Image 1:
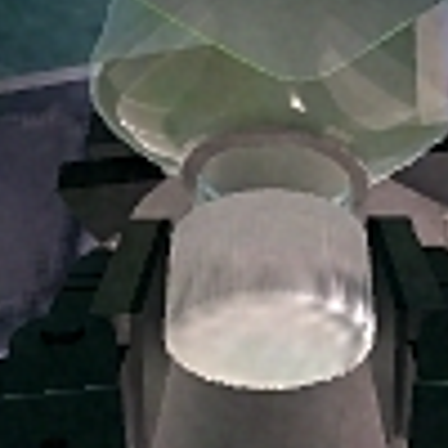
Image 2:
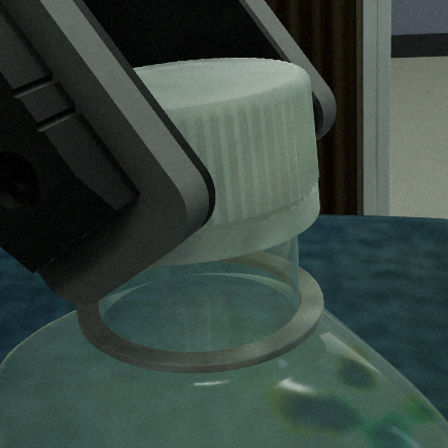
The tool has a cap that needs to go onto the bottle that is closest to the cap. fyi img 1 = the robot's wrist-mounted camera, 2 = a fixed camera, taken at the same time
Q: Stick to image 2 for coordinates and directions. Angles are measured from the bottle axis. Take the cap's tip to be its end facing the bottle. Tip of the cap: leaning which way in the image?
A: Right
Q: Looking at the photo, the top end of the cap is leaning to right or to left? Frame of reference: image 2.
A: left
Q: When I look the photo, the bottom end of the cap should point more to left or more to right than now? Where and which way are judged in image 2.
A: left
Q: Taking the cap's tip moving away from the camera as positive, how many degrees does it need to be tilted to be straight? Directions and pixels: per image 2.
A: 5°
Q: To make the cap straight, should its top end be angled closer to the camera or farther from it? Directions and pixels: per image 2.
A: It should be angled closer to the camera.
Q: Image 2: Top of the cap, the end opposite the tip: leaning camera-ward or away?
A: Away
